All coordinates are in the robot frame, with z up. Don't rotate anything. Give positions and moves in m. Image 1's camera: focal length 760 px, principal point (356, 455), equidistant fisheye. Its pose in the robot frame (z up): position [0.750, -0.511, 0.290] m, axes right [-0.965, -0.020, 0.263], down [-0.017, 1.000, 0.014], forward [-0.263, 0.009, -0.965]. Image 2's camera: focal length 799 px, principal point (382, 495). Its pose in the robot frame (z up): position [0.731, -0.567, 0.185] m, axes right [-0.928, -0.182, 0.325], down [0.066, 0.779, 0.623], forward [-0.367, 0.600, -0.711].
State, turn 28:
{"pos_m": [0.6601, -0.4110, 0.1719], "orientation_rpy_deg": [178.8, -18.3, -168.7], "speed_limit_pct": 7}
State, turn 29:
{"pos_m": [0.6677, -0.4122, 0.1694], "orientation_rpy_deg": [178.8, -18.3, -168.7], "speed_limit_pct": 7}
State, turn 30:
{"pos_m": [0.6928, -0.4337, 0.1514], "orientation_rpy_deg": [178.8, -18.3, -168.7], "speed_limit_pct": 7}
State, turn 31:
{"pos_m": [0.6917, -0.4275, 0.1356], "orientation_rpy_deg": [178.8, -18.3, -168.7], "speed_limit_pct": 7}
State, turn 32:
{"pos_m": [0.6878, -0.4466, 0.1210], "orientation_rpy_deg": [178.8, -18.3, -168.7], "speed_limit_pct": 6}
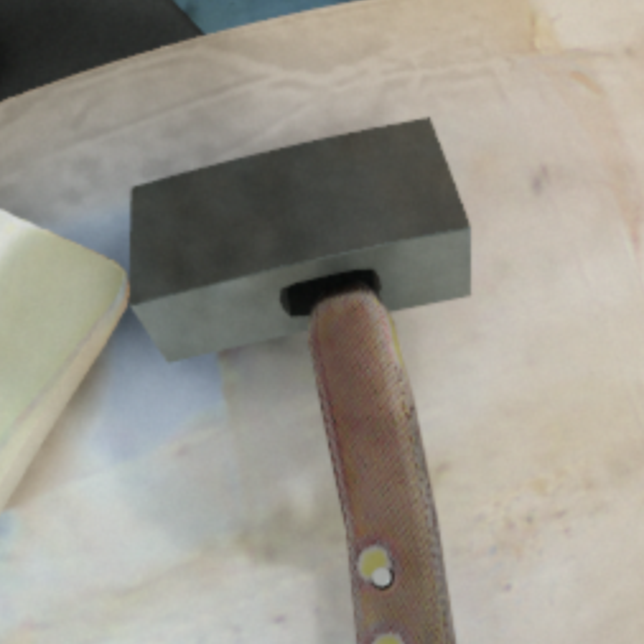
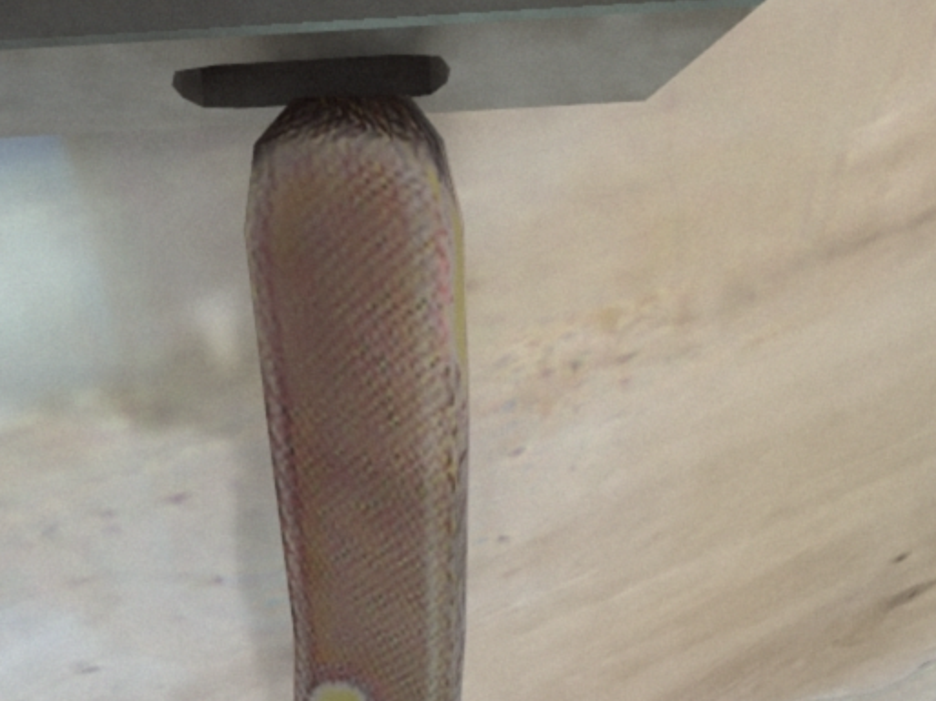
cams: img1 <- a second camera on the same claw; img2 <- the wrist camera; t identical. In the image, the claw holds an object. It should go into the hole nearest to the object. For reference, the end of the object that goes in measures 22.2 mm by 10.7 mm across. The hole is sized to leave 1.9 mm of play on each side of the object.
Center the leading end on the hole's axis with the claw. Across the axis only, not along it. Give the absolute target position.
[0.6902, -0.4449, 0.1181]
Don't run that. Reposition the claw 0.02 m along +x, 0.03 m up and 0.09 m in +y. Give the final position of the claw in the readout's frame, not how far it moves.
[0.7078, -0.3566, 0.1510]
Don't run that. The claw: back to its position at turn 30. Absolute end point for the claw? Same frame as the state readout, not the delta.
[0.6928, -0.4337, 0.1514]
